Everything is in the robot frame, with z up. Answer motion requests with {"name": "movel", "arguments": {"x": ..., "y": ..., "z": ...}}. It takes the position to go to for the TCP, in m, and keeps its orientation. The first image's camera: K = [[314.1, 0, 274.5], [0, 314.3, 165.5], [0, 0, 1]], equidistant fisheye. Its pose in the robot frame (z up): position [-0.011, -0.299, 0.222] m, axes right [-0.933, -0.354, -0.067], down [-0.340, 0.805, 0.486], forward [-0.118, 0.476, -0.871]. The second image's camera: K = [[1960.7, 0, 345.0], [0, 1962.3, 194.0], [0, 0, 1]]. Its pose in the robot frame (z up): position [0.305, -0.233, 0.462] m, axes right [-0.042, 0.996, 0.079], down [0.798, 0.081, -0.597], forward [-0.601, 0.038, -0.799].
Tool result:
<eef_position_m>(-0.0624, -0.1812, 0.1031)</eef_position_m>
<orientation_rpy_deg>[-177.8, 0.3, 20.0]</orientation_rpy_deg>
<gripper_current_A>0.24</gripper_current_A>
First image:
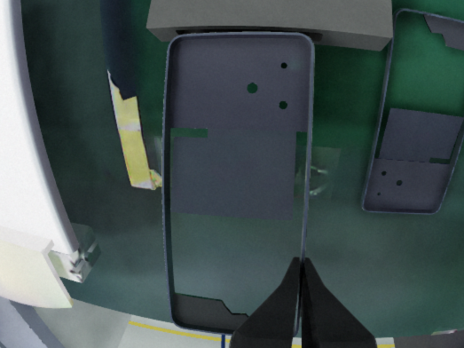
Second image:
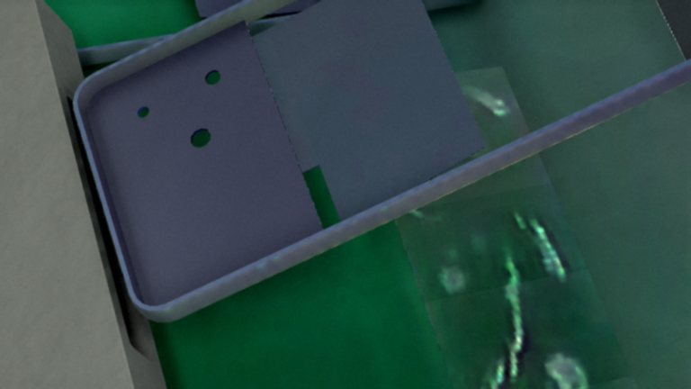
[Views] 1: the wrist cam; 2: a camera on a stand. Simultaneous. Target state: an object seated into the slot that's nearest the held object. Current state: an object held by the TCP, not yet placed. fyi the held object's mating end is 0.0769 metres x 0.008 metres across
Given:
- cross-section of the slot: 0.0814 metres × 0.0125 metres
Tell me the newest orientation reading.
[-177.8, 0.3, 20.0]
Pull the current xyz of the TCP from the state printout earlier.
(-0.0624, -0.1812, 0.1031)
